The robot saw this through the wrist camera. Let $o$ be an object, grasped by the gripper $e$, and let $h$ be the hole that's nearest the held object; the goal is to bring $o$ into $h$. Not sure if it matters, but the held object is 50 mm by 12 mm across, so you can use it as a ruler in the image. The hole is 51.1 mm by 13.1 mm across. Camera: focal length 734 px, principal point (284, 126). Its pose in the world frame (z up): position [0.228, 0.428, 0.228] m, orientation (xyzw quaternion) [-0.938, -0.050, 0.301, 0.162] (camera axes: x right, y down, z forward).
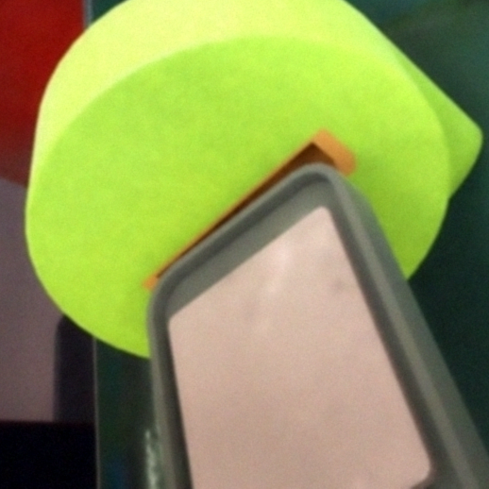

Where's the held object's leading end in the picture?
(248, 231)
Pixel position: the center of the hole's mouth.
(249, 224)
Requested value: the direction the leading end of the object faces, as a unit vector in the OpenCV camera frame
[-0.24, -0.63, 0.74]
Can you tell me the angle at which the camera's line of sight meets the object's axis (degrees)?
49 deg
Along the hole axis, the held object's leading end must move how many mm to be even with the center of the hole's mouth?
18.6 mm
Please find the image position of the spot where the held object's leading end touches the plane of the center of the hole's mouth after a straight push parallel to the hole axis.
(234, 176)
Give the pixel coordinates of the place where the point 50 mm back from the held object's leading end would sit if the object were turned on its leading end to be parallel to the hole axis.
(303, 455)
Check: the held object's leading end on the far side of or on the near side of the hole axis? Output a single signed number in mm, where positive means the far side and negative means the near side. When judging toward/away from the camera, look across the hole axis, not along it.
-15.2
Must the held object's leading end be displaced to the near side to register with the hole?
no
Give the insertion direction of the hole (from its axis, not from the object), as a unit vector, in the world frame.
[-0.63, 0.70, -0.33]
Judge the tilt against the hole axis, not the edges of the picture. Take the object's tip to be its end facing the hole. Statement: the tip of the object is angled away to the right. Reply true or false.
false
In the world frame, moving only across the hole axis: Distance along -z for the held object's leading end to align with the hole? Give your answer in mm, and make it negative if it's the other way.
12.5
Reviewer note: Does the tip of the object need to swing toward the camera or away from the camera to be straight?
The tip needs to swing 7° away from the camera.
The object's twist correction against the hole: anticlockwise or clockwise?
The twist correction is anticlockwise.
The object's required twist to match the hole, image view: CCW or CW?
CCW
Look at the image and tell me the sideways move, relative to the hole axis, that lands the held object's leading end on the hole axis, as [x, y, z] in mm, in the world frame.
[-2.7, -8.3, -12.5]
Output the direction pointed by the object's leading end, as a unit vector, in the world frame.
[-0.62, 0.75, -0.22]
